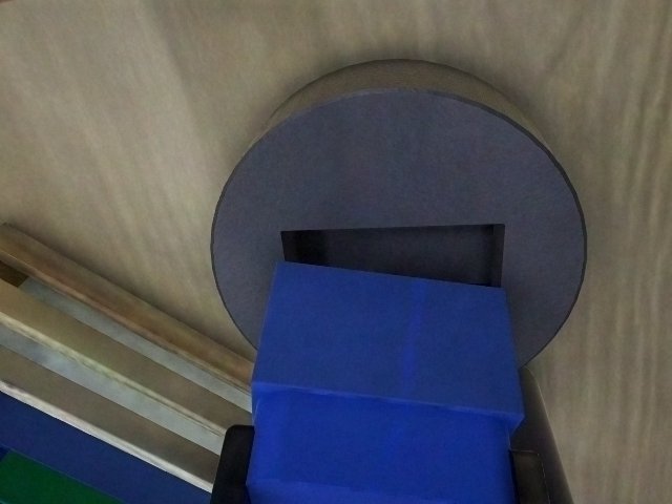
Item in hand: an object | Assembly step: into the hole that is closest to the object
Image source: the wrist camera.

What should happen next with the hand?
Swing the object's back end 15° toward the viewer, pivoting on its leading end. Roll it 11° anticlockwise, as seen from its back end. Move the object 2.5 mm to the right and 5.8 mm toward the viewer. Then push it straight in.
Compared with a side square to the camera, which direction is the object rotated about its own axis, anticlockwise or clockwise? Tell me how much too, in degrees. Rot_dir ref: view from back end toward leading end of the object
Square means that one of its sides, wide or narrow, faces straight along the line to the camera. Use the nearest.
clockwise, 7°
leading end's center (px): (382, 309)
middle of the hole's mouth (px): (392, 274)
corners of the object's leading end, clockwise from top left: (276, 260), (505, 288), (474, 352), (275, 327)
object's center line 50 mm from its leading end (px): (376, 480)
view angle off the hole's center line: 33°
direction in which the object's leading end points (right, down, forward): [0.08, -0.71, 0.70]
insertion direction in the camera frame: [0.09, -0.51, 0.85]
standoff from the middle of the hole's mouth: 9.7 mm
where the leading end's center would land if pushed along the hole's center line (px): (383, 290)
